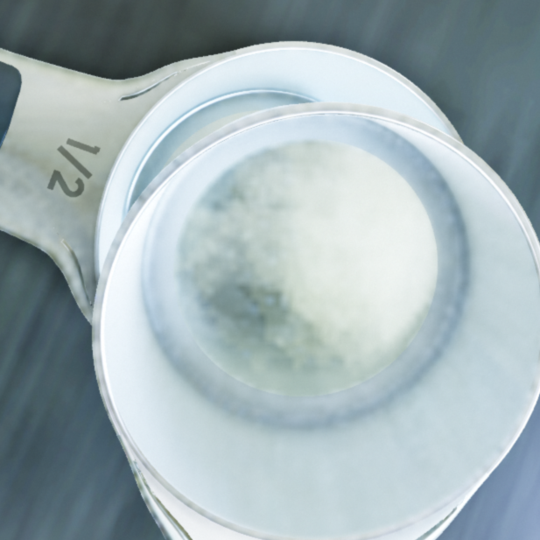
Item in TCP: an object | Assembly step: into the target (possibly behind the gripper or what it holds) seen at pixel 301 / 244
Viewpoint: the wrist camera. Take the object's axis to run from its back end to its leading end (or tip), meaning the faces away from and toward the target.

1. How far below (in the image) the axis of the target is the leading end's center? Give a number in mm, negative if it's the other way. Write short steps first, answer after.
Leading end at (306, 268), target at (301, 244)
Gap along the axis ≈ 11.4 mm
Pushed straight in, it lands at (291, 260)
Its miss has a component of 15.8 px down in the image
Scale that way ≈ 5.75 px/mm
Offset = 15.8 / 5.75 = 2.7 mm
=> +2.7

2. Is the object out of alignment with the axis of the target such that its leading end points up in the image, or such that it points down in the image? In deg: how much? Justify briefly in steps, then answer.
Leading end at (306, 268)
20 mm back along its center line: (322, 316)
If it were straight, that would be at (342, 286)
The difference has a component of 29.5 px down in the image
At about 7.59 px/mm, that's 29.5 / 7.59 = 3.9 mm
Its back end leans asin(3.9 / 20) = 11° that way, so its leading end points up in the image
=> 11 degrees up

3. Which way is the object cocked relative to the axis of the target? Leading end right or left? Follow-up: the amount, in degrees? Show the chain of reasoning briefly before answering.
Leading end at (306, 268)
20 mm back along its center line: (322, 316)
If it were straight, that would be at (342, 286)
The difference has a component of 19.1 px left
At about 7.18 px/mm, that's 19.1 / 7.18 = 2.7 mm
Its back end leans asin(2.7 / 20) = 8° that way, so its leading end points right
=> 8 degrees right

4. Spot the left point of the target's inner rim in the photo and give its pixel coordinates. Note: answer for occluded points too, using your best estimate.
(97, 248)

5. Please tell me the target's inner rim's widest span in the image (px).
400

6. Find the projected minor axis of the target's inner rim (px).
380

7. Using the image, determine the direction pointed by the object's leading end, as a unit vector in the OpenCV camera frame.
[-0.07, -0.10, 0.99]

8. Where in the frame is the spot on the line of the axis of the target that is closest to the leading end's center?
(317, 250)
